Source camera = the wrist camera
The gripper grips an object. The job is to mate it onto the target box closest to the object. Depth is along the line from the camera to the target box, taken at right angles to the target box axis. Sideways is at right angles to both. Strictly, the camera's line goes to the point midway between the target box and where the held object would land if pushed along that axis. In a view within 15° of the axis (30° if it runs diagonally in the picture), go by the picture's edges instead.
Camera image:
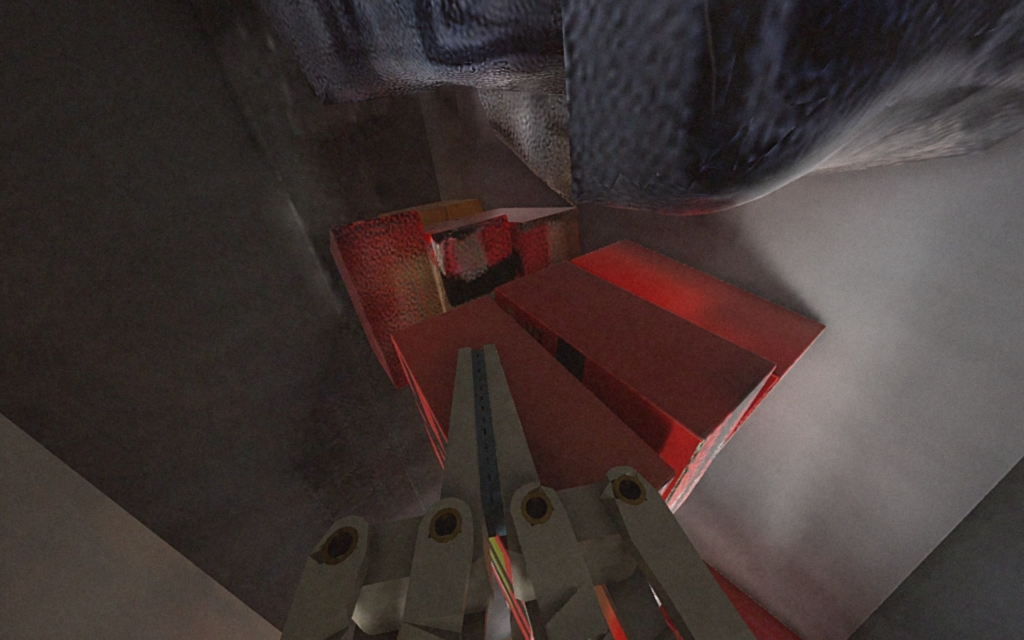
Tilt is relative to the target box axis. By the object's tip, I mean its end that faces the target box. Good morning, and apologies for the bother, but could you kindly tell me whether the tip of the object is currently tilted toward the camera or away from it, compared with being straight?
Toward

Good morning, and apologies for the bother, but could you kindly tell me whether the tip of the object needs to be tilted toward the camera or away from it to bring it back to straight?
Away

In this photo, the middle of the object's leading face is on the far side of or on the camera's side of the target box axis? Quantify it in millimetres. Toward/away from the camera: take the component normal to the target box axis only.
6 mm to the far side

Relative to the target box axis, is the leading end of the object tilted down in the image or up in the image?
down

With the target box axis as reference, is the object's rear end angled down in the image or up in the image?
up

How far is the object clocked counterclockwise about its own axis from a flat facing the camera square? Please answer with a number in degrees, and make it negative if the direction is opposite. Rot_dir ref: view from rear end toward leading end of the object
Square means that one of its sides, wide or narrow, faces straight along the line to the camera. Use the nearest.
+24

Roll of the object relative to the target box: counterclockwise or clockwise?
clockwise

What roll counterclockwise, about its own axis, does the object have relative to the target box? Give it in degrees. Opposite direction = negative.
-2
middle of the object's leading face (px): (549, 430)
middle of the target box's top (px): (559, 422)
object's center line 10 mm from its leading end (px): (535, 439)
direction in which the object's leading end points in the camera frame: [0.84, -0.37, 0.41]
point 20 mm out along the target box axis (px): (530, 442)
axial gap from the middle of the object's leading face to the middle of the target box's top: 5 mm
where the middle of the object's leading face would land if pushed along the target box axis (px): (556, 425)
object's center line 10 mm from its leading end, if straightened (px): (535, 440)
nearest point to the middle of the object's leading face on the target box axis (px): (552, 427)
